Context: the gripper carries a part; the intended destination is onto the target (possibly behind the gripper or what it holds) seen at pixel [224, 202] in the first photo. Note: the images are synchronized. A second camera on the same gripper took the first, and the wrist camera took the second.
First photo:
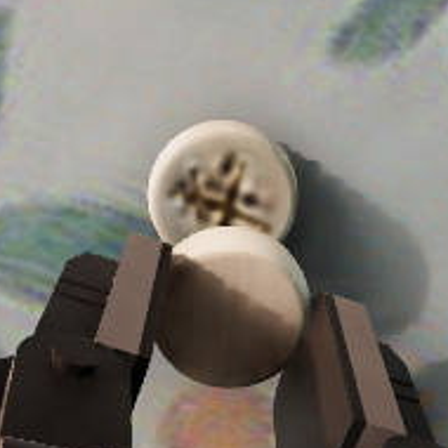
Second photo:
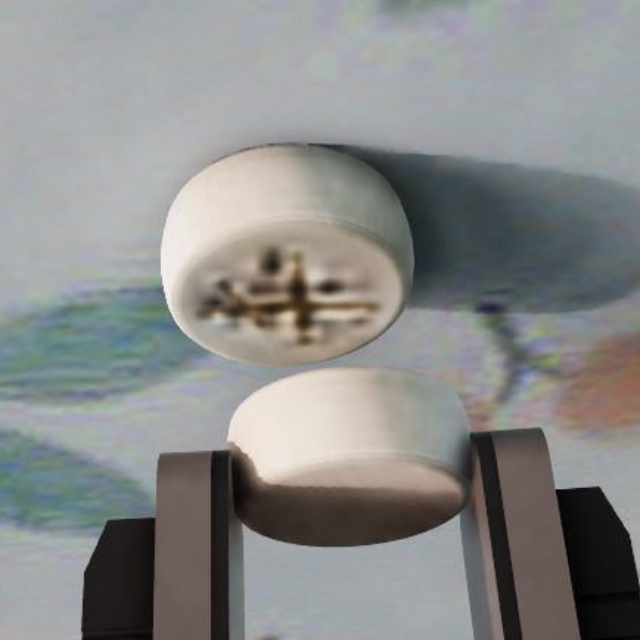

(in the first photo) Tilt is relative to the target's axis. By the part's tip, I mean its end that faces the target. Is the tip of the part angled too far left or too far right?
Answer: Too far right
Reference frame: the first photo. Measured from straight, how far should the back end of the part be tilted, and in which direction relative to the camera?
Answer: 6°, toward the camera
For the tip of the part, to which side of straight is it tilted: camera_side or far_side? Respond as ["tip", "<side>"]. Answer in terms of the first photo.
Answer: ["tip", "camera_side"]
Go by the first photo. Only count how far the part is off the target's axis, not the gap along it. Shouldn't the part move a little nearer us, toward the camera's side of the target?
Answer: Yes
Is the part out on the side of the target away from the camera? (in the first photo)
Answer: Yes
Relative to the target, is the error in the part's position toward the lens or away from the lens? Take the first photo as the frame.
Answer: Away from the lens
